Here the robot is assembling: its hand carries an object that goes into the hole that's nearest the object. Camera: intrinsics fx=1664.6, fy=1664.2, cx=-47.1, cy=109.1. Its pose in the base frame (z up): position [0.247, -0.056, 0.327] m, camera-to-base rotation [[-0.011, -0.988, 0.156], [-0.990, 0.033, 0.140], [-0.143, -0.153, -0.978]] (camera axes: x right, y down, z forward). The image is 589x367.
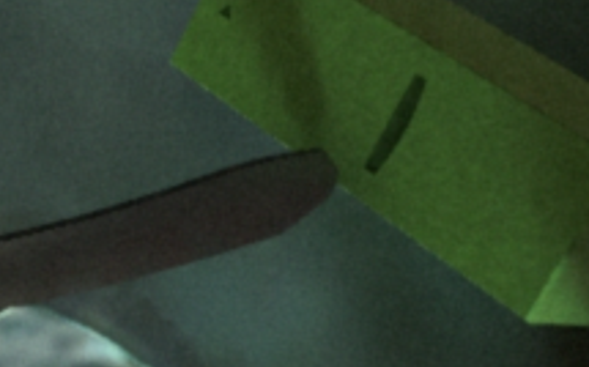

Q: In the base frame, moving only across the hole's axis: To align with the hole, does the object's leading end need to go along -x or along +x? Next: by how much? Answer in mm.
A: +x, 8 mm

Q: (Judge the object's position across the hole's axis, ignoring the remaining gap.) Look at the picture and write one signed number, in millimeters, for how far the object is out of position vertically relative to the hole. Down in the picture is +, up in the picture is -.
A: +10 mm

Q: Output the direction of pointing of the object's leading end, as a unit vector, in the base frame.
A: [0.17, -0.49, -0.85]

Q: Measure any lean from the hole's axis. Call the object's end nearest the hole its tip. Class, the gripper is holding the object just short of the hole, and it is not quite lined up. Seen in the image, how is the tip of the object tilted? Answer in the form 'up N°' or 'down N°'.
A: up 8°

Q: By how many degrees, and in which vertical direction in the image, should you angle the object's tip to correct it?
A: 8° down

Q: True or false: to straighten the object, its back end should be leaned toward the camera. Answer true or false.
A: false

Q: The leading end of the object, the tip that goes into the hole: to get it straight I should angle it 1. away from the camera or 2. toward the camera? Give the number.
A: 2

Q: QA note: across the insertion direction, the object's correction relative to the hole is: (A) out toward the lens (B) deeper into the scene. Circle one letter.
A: A

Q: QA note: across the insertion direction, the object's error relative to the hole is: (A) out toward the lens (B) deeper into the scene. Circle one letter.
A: B

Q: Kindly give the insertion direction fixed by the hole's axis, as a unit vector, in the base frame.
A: [0.00, -0.63, -0.78]

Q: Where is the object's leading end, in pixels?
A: [329, 186]

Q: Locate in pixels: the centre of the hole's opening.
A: [396, 126]

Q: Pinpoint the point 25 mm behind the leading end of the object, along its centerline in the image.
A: [249, 203]

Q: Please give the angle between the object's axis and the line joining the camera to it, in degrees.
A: 26°

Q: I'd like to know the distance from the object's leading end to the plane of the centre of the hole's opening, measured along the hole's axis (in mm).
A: 3 mm

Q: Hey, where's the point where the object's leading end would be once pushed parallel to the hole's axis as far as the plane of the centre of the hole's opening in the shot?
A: [342, 188]

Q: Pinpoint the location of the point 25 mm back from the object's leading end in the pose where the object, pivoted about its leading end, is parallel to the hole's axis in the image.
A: [223, 173]

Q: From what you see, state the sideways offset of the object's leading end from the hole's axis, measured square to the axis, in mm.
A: 13 mm
